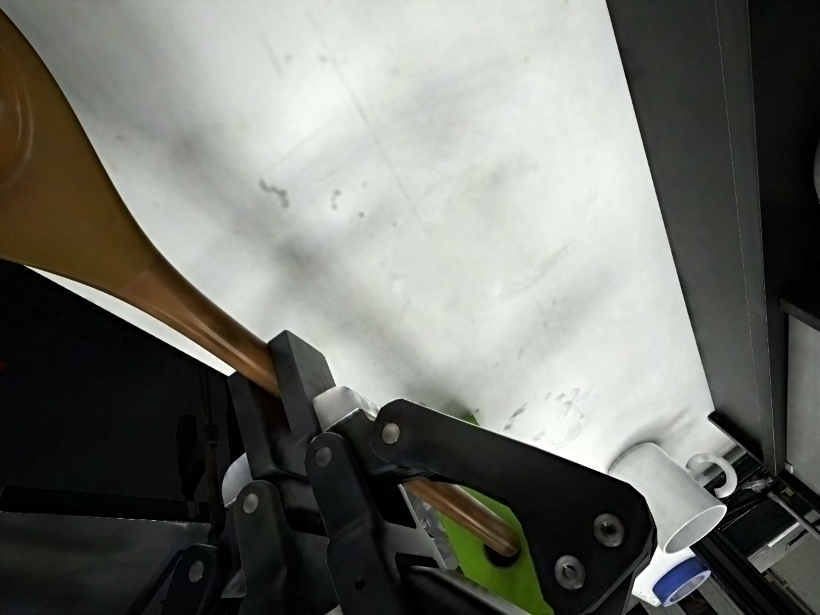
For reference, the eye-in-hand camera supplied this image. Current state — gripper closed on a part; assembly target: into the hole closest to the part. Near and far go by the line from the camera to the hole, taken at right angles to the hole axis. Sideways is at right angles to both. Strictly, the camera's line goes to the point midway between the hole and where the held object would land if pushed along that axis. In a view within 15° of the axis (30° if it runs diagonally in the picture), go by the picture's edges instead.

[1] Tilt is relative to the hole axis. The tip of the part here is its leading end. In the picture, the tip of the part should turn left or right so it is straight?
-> left
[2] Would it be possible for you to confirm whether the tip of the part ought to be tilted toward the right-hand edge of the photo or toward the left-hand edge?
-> It ought to be tilted toward the left-hand edge.
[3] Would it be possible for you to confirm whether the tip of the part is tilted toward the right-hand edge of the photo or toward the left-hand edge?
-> It is tilted toward the right-hand edge.
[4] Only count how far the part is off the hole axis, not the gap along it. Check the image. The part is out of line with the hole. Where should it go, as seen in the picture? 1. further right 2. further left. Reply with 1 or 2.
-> 2
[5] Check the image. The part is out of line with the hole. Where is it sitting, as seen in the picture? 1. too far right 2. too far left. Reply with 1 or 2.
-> 1
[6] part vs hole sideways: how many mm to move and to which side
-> 5.1 mm, left
